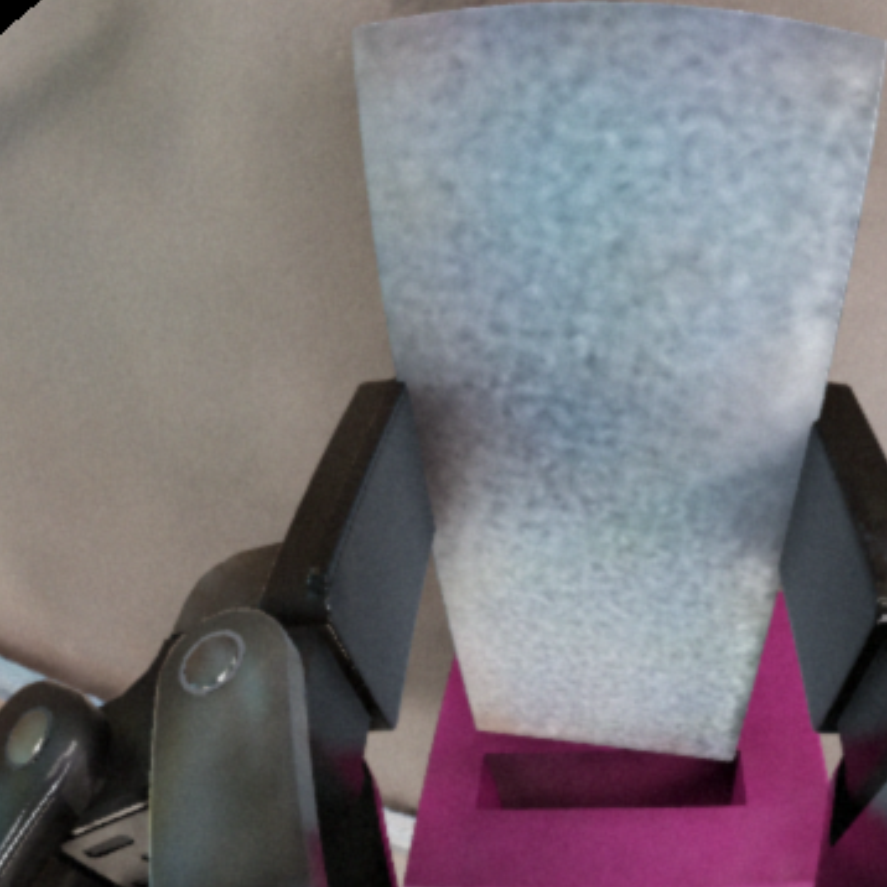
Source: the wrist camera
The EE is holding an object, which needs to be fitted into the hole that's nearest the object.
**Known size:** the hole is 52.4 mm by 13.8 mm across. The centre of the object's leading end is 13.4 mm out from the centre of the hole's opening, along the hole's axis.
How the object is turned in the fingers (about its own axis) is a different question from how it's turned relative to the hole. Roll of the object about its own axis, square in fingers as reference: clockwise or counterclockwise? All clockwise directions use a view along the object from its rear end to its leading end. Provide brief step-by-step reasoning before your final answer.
Across its leading end, its midline runs from (481,714) to (733,743)
Square in the fingers, that would run from (477,730) to (732,727)
So it's rolled about 9° clockwise
Answer: Clockwise
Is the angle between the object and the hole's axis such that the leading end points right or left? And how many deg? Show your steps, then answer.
Leading end at (605,728)
50 mm back along its center line: (608,492)
If it were straight, that would be at (584,480)
The difference has a component of 22.4 px right
At about 7.88 px/mm, that's 22.4 / 7.88 = 2.8 mm
Its rear end leans asin(2.8 / 50) = 3° that way, so its leading end points left
Answer: Left, 3°
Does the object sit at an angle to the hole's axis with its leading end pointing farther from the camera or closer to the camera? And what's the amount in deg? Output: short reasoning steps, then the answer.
If it were straight, the object would be seen about 40° from end-on
It's seen about 36° from end-on
Its rear end leans 40 - 36 = 4° closer to the camera, so its leading end points farther from the camera
Answer: Farther, 4°
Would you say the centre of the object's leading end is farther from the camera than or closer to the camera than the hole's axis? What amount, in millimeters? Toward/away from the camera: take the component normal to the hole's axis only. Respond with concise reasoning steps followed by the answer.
Leading end at (605,728), hole at (610,779)
Gap along the axis ≈ 13.4 mm
Pushed straight in, it lands at (609,772)
Its miss has a component of 6.7 px farther from the camera
Scale that way ≈ 4.13 px/mm
Offset = 6.7 / 4.13 = 1.6 mm
Answer: Farther, 1.6 mm
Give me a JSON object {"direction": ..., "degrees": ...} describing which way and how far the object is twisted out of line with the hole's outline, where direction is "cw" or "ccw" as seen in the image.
{"direction": "cw", "degrees": 7}
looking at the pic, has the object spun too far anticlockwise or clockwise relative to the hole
clockwise
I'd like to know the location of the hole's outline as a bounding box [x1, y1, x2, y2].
[474, 749, 747, 809]
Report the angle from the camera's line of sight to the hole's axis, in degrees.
36°
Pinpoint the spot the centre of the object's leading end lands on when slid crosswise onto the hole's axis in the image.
(606,735)
